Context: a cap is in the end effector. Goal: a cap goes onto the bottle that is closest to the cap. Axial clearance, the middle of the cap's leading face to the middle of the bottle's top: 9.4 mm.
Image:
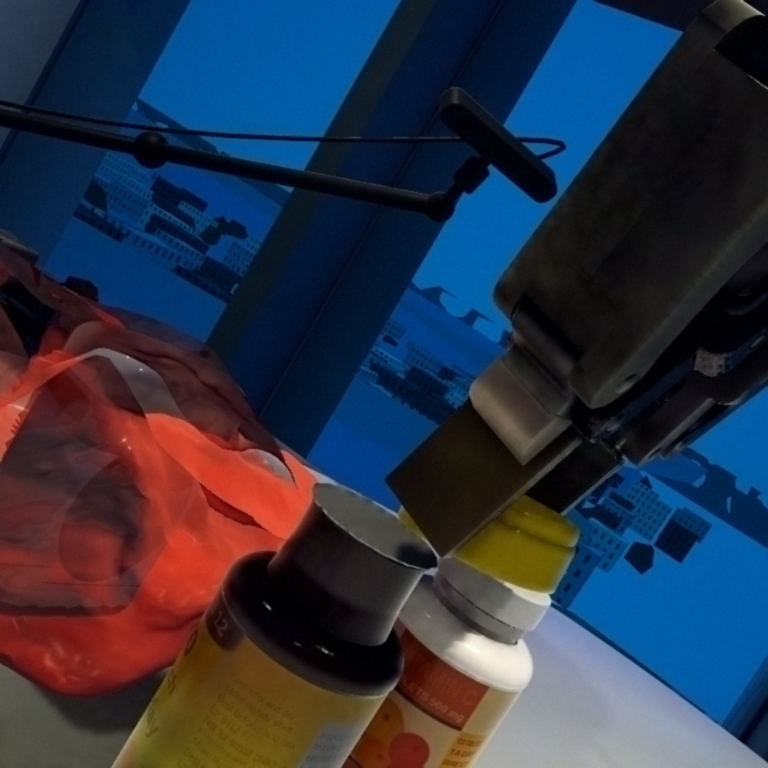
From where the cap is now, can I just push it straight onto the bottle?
Not yet. Tilt the cap's rear end 7 degrees right and 4 degrees to the near side, pivoting on its leading end. Shift the cap 23 mm left and 6 mm to the far side. Then guide it straight on.
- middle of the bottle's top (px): [375, 523]
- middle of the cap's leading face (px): [475, 550]
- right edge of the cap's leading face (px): [554, 589]
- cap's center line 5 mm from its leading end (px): [484, 531]
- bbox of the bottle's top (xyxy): [312, 482, 437, 568]
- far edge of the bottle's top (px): [387, 511]
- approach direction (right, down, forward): [-0.52, 0.85, 0.11]
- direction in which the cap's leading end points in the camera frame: [-0.42, 0.91, 0.03]
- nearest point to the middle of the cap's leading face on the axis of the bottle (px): [395, 491]
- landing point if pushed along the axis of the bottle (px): [453, 583]
